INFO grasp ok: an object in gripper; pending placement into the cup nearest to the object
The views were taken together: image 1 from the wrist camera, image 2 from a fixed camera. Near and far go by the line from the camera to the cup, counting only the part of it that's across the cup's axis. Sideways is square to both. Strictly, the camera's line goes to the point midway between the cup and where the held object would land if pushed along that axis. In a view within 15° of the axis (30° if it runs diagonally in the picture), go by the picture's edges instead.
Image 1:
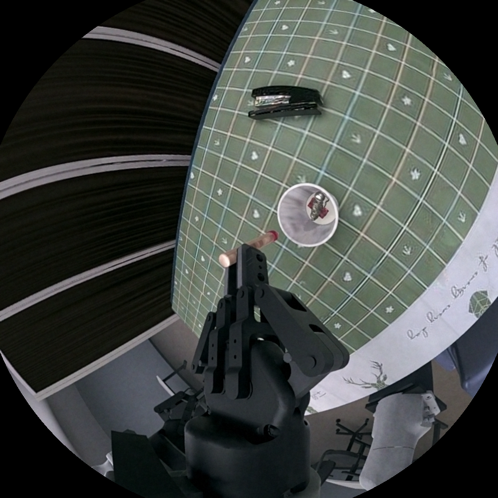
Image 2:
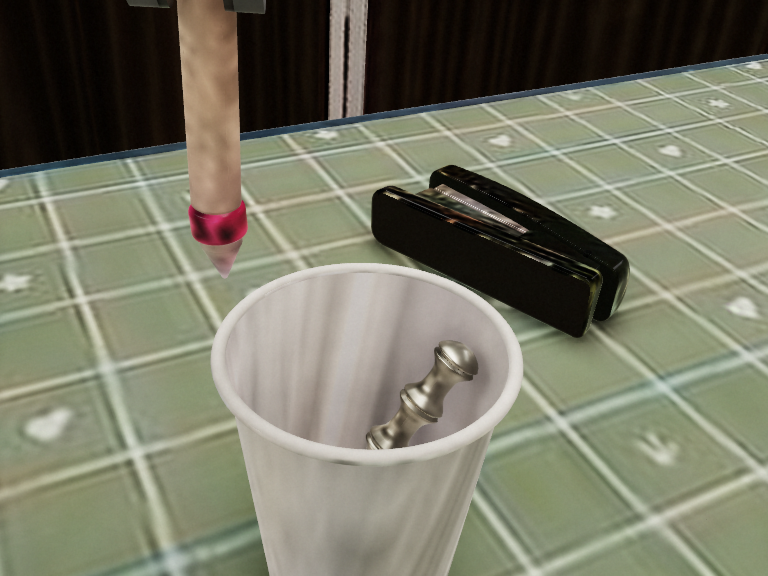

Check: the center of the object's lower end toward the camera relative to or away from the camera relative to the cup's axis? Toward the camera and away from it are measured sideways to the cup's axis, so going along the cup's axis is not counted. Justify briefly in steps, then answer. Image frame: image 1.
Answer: Image 1: leading end at [278, 232], cup at [305, 215]
Image 2: leading end at [224, 277], cup at [368, 343]
Let g be the gap along the axis, d the offset away from image 1's camera, and s the offset downward in image 1
s ≈ 3.2 mm
In image 1 it looks 36.6 mm out along the axis: 0.34 g + 0.94 d - 0.02 s = 36.6
In image 2 it looks 13.4 mm out along the axis: 0.79 g + 0.06 d - 0.62 s = 13.4
Solving: g = 17.0 mm, d = 32.9 mm
Answer: Away
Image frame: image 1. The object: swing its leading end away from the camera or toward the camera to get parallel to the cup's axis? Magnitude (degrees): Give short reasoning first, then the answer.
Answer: Leading end at [278, 232]
50 mm back along its center line: [254, 245]
If it were straight, that would be at [253, 245]
The difference has a component of 0.6 px toward the camera
At about 0.86 px/mm, that's 0.6 / 0.86 = 0.7 mm
Its rear end leans asin(0.7 / 50) = 1° that way, so its leading end points away from the camera
Answer: Toward, 1°
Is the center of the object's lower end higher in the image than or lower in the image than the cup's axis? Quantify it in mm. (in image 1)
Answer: Lower, 3.2 mm
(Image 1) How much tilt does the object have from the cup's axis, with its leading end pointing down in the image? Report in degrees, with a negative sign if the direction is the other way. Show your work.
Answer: Leading end at [278, 232]
50 mm back along its center line: [254, 245]
If it were straight, that would be at [253, 245]
The difference has a component of 0.4 px up in the image
At about 1.1 px/mm, that's 0.4 / 1.1 = 0.4 mm
Its rear end leans asin(0.4 / 50) = 0° that way
Answer: 0
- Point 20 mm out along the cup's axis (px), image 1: [300, 218]
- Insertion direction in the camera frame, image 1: [0.57, -0.30, 0.76]
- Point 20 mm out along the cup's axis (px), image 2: [371, 273]
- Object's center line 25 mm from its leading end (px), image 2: [218, 176]
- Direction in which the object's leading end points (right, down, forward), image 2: [-0.06, 0.83, 0.56]
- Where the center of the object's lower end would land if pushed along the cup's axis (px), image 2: [229, 338]
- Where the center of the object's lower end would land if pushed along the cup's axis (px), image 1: [284, 229]
